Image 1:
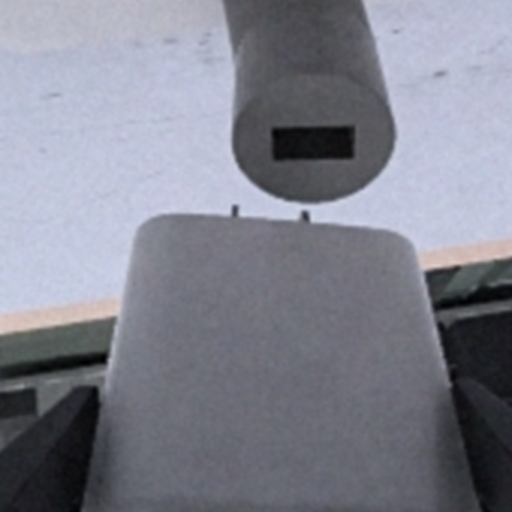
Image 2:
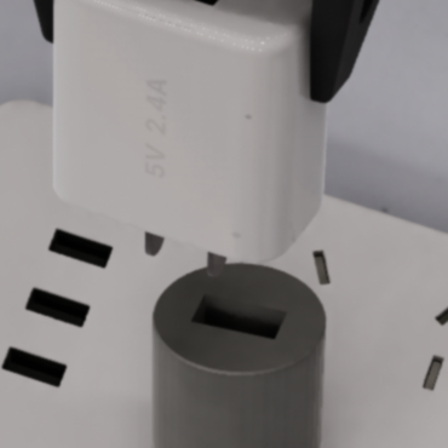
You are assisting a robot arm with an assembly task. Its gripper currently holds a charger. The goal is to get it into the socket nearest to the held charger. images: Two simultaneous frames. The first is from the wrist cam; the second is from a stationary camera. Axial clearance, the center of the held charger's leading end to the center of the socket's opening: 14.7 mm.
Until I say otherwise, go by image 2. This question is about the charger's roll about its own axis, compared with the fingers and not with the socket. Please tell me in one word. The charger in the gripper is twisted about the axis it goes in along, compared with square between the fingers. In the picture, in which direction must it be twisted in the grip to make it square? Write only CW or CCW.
CCW
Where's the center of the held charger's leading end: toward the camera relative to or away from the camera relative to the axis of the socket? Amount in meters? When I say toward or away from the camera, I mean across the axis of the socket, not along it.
toward, 0.0021 m
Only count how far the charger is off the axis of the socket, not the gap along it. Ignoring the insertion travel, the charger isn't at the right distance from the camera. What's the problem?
It's too close to the camera.
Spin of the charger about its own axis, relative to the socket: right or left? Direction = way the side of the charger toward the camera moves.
left
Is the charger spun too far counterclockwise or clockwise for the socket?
Clockwise
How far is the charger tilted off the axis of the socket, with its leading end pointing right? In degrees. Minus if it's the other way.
-0.7
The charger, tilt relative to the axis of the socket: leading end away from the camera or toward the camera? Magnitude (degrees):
away, 0.1 degrees
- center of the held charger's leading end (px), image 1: (268, 213)
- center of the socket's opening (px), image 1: (313, 143)
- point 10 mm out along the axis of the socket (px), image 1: (316, 175)
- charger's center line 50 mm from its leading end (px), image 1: (274, 458)
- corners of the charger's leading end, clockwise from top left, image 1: (232, 199), (308, 205), (304, 226), (229, 220)
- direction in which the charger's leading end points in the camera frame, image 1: [0.01, -0.61, 0.79]
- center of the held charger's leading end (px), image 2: (185, 262)
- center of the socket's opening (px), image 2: (239, 316)
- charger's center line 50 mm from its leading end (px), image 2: (191, 48)
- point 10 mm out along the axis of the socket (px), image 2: (240, 276)
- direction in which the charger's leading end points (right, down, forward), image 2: [-0.02, 0.78, 0.62]
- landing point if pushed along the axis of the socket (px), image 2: (185, 323)
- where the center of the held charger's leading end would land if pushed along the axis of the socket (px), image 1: (268, 164)
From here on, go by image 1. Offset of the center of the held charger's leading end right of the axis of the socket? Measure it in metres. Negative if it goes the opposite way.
-0.0093
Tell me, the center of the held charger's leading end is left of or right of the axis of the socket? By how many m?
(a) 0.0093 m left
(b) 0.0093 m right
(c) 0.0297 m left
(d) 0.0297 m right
a
